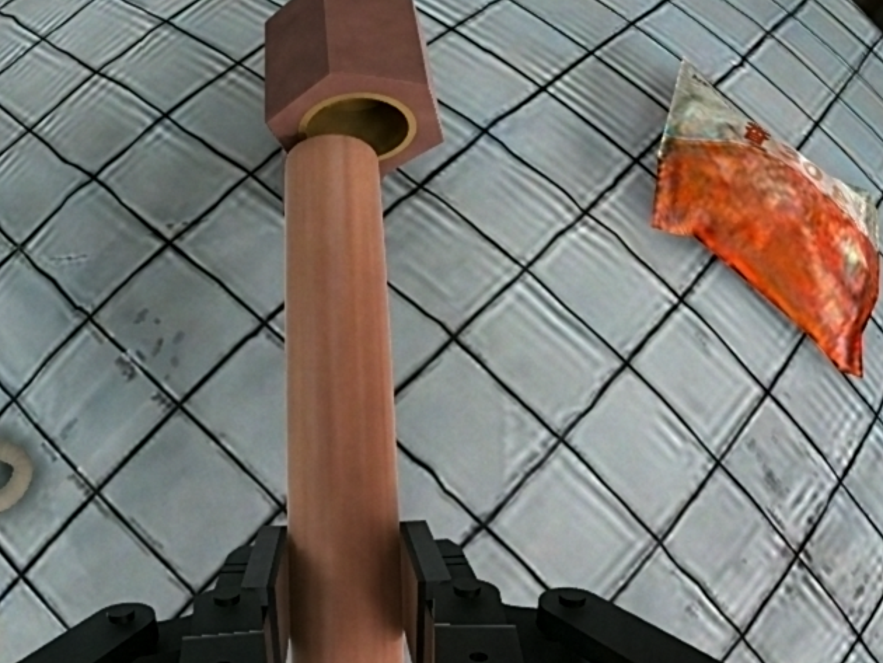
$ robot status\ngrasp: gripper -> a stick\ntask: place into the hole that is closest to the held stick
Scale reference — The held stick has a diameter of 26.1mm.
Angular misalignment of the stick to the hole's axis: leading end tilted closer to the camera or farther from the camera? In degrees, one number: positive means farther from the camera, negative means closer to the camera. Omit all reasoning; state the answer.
2
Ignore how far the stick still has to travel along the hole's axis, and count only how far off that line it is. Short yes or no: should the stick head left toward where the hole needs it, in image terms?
No
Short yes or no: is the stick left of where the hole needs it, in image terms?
Yes
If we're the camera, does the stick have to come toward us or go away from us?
toward us
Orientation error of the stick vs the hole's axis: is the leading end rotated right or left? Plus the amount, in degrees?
Right, 1°
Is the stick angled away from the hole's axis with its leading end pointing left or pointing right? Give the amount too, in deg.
Right, 1°
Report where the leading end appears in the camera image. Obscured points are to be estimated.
(331,160)
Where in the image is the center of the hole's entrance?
(357,130)
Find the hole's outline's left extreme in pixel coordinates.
(306,134)
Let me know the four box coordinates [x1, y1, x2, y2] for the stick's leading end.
[285, 131, 377, 186]
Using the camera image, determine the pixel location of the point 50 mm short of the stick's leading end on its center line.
(336,314)
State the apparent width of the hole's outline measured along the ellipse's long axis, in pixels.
103 px
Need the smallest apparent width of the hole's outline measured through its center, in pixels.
62 px
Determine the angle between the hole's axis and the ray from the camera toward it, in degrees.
51°
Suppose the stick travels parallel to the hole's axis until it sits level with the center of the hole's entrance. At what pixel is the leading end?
(330,147)
